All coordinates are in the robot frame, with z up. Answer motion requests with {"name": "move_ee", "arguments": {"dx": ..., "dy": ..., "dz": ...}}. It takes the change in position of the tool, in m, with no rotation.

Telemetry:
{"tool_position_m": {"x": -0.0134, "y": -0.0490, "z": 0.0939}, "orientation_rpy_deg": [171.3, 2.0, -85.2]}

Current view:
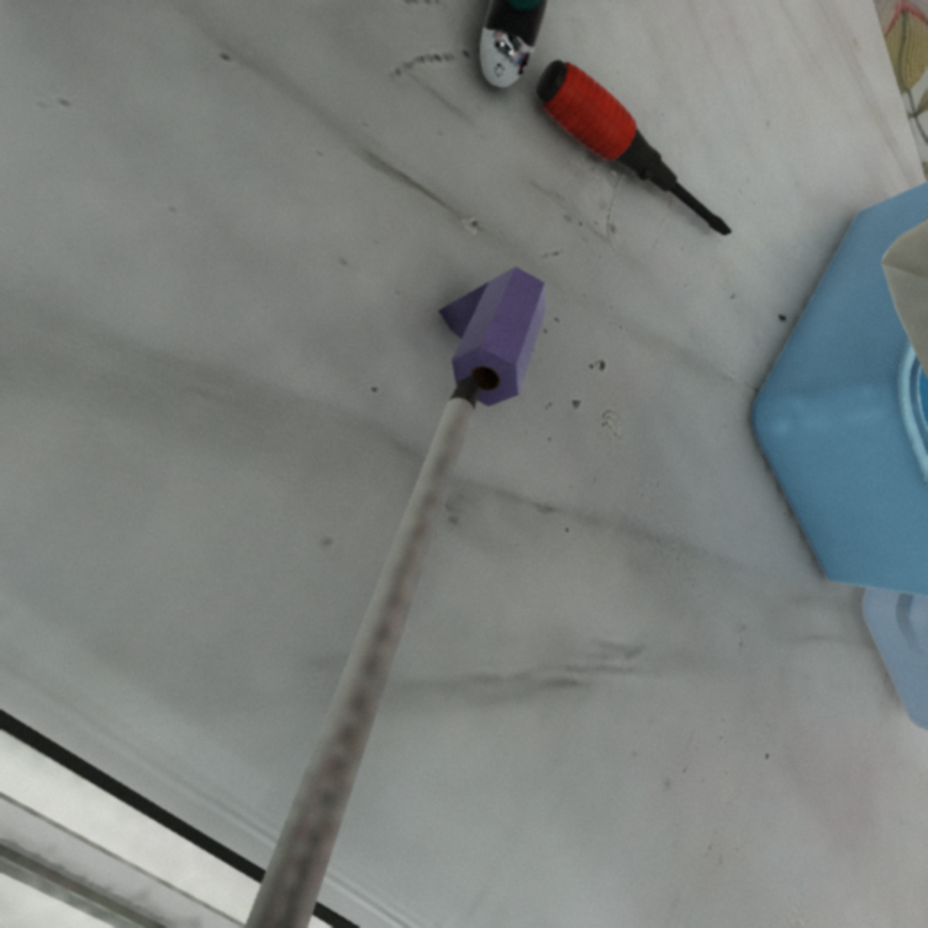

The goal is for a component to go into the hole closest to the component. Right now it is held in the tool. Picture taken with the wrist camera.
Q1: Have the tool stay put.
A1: {"name": "move_ee", "arguments": {"dx": 0.0000, "dy": 0.0000, "dz": 0.0000}}
